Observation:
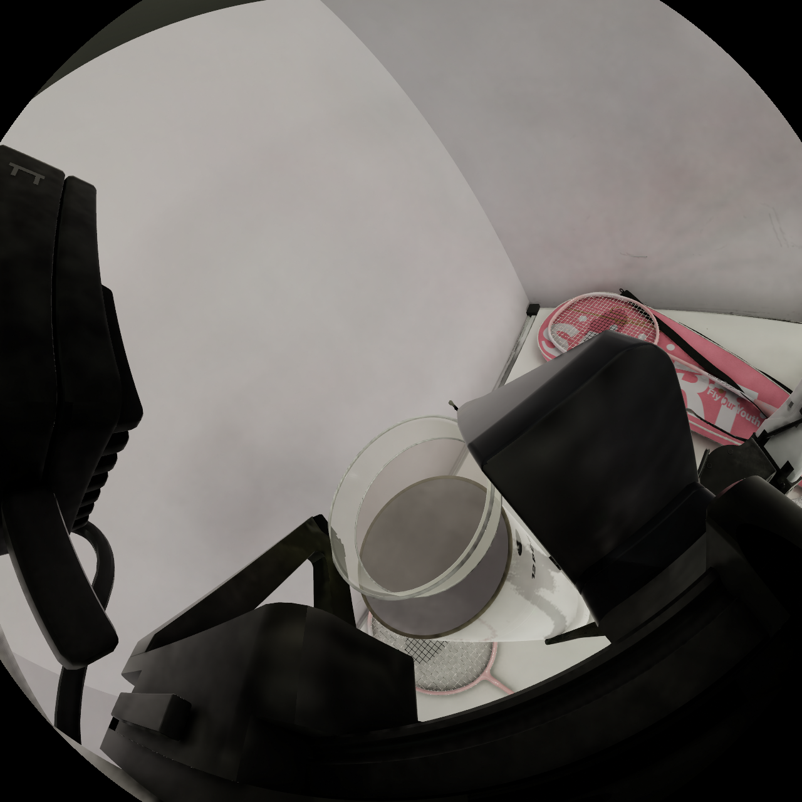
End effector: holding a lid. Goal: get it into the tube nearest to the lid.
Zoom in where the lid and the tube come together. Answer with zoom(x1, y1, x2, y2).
zoom(260, 360, 650, 750)
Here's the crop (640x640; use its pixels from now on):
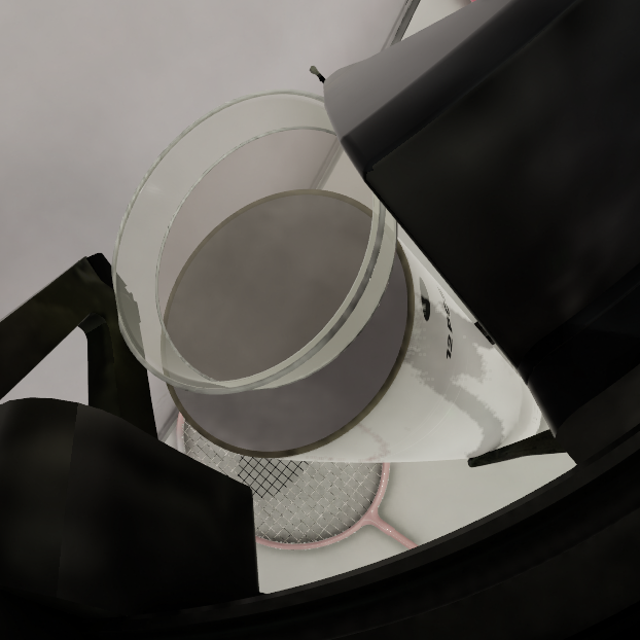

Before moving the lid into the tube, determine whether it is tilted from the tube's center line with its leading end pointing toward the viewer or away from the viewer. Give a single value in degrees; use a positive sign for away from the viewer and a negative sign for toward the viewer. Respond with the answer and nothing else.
0

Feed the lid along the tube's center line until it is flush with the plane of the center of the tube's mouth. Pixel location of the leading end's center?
(287, 266)

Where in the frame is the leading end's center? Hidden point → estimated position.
(263, 250)

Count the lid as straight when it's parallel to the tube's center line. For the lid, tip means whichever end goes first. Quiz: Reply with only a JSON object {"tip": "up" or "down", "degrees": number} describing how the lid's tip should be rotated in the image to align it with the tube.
{"tip": "down", "degrees": 2}

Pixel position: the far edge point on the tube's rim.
(190, 260)

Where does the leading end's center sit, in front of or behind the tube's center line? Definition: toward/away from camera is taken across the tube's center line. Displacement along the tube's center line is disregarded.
Behind

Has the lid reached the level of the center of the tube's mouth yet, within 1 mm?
No

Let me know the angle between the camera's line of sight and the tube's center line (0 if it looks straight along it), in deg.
34 degrees

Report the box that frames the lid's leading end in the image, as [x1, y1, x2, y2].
[156, 127, 398, 389]

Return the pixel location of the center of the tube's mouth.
(272, 315)

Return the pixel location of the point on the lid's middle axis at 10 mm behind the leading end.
(236, 234)

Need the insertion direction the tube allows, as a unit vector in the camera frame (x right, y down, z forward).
[0.55, 0.60, 0.58]

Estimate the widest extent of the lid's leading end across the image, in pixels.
280 px

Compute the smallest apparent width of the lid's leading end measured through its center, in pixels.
221 px

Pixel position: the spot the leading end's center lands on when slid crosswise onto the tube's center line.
(246, 302)
